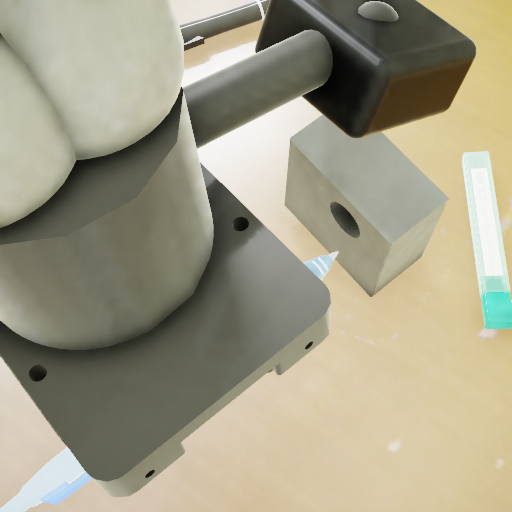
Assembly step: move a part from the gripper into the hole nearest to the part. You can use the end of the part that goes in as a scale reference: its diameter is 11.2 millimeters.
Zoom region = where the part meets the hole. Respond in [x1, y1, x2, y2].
[300, 160, 430, 290]
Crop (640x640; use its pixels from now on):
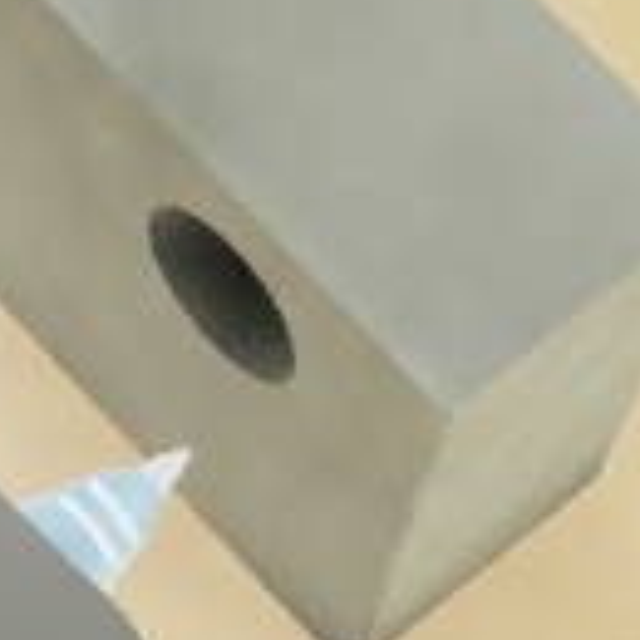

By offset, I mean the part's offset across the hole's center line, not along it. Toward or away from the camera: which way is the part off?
Away from the camera

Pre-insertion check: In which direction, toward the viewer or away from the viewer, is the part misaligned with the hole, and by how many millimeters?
Away from the viewer, 3 mm

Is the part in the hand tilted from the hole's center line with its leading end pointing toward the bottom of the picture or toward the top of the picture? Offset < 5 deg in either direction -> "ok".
ok
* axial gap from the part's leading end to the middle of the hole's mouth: 9 mm
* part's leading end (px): [186, 452]
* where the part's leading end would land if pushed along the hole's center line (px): [273, 385]
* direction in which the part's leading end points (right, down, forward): [0.77, -0.59, 0.25]
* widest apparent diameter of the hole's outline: 218 px
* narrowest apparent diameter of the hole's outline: 79 px
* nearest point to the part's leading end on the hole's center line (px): [133, 362]
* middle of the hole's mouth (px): [221, 295]
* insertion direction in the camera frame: [0.77, -0.58, 0.26]
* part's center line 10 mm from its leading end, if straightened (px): [83, 532]
